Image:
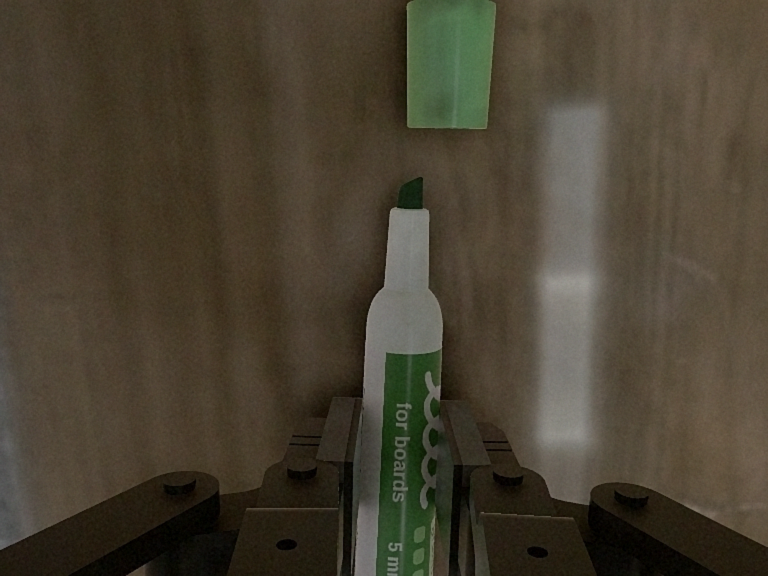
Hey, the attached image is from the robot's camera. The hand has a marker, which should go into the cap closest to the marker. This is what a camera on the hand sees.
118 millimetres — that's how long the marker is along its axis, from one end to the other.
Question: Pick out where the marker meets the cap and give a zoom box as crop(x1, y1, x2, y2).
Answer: crop(280, 60, 560, 340)
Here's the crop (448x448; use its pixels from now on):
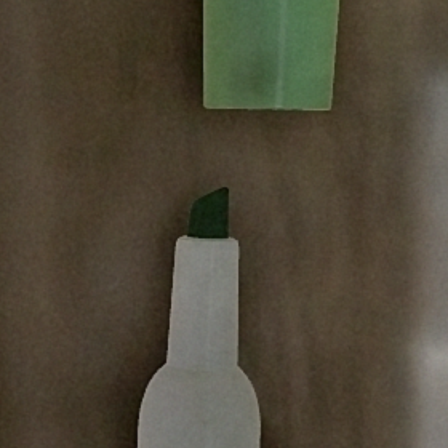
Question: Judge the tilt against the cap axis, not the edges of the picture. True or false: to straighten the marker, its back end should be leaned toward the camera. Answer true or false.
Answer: false
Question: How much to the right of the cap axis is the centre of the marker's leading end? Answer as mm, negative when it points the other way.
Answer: -6
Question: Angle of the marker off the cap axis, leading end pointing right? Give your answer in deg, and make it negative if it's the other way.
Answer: 1.1
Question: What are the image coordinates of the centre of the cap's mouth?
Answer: [267, 108]
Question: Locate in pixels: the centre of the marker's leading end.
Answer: [216, 186]
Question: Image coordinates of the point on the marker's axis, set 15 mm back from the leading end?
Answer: [211, 304]
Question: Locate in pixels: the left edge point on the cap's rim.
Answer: [228, 108]
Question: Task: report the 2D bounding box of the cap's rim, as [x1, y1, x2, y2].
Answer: [228, 108, 306, 109]
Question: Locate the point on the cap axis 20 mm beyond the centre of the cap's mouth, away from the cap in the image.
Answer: [261, 269]
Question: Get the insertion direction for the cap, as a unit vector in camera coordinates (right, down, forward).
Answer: [0.02, -0.98, -0.22]
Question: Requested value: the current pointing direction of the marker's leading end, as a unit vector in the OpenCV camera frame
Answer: [0.04, -0.98, -0.18]
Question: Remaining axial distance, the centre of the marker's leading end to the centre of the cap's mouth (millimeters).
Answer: 10 mm
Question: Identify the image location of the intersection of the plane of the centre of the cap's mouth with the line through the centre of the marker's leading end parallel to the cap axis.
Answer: [218, 108]
